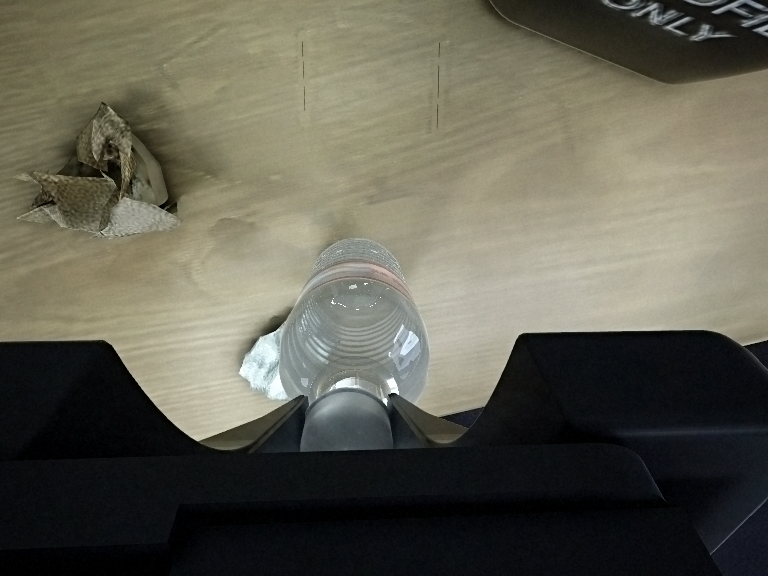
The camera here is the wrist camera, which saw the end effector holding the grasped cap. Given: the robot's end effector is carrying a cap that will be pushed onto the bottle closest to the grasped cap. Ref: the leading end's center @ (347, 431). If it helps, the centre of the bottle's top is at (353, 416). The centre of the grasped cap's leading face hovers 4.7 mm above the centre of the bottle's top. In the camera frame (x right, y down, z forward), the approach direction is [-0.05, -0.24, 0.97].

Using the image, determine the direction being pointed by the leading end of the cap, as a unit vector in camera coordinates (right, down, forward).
[-0.06, -0.16, 0.99]

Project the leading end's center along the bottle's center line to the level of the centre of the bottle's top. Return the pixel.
(348, 423)

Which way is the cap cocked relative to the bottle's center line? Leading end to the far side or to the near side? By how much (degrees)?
far side, 5°

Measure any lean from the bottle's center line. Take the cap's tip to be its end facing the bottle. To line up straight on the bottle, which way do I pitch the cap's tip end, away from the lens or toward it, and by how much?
Toward the lens, 5°

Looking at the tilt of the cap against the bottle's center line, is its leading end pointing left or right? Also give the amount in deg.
0°

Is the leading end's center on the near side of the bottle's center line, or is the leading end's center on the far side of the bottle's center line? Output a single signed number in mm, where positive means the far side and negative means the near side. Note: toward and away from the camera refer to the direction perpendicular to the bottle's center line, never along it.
+2.5
